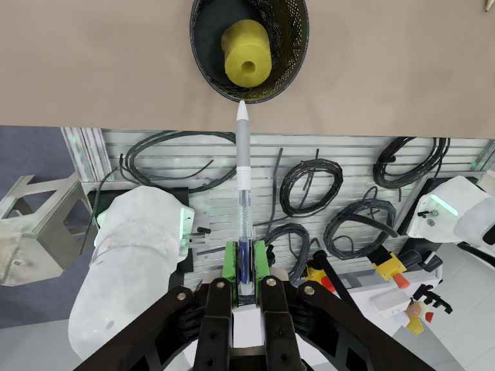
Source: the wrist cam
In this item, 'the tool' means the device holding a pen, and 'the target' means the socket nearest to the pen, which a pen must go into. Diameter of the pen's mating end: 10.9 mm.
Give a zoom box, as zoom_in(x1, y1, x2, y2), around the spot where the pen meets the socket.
zoom_in(150, 20, 300, 170)
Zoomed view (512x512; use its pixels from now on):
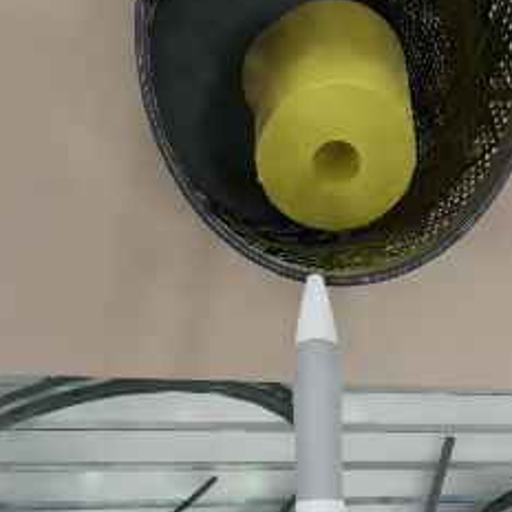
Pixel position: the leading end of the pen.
(315, 277)
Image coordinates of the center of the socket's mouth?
(336, 163)
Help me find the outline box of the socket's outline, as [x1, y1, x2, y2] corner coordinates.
[311, 140, 360, 185]
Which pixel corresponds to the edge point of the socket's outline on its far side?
(336, 185)
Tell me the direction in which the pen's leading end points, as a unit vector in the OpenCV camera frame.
[-0.02, -1.00, 0.04]
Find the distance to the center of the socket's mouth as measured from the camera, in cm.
20.8 cm
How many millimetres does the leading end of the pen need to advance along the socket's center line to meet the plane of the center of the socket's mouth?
41.1 mm
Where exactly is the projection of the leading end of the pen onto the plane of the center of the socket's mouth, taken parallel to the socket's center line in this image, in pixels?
(310, 154)
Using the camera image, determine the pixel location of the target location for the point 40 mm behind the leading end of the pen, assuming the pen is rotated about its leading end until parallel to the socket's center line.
(320, 424)
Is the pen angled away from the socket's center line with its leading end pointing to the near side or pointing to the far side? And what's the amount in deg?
Near side, 23°
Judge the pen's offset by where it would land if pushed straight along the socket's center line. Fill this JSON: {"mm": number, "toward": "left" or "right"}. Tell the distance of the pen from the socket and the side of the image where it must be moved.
{"mm": 6.2, "toward": "right"}
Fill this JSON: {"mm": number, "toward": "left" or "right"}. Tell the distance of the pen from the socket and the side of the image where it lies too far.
{"mm": 6.2, "toward": "left"}
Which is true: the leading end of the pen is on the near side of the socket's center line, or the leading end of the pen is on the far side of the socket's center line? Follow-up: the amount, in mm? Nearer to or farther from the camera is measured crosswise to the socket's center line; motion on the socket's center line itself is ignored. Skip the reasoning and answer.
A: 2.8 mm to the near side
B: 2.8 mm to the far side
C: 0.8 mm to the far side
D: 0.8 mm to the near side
A
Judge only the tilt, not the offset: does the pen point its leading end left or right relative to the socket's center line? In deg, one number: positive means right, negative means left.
1
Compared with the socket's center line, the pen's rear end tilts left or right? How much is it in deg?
Left, 1°
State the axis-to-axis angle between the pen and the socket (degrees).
23°
